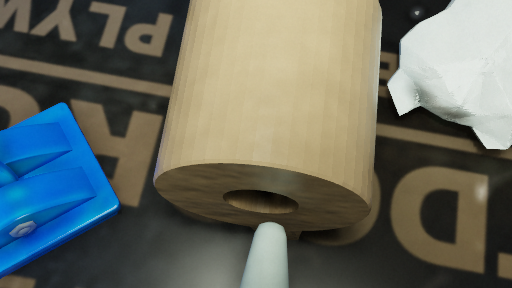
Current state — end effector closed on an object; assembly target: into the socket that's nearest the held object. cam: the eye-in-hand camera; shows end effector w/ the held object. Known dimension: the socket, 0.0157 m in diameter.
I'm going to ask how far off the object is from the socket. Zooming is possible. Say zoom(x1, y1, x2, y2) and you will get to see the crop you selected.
zoom(200, 128, 360, 288)
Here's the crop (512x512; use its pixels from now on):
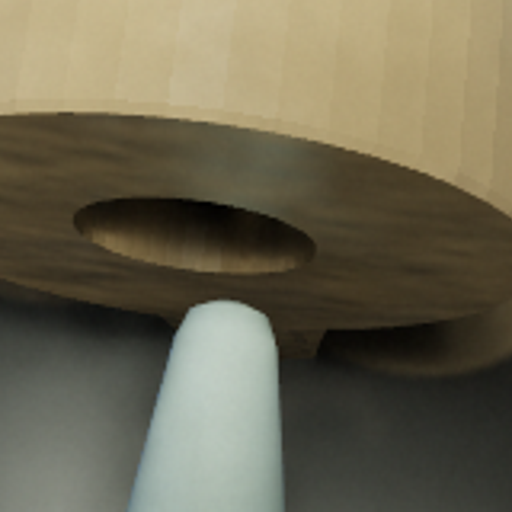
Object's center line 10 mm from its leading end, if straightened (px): (210, 460)
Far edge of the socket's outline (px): (191, 270)
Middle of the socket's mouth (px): (194, 237)
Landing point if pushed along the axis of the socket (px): (235, 255)
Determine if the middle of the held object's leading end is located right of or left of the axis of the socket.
Right
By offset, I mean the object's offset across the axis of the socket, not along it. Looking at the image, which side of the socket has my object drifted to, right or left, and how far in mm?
Right, 2.8 mm
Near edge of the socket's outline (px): (197, 200)
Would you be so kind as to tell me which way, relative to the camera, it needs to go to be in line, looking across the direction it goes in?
Toward the camera
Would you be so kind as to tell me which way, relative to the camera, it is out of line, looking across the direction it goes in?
Away from the camera
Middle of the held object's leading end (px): (229, 305)
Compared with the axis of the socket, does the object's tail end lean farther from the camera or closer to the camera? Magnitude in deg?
0 degrees
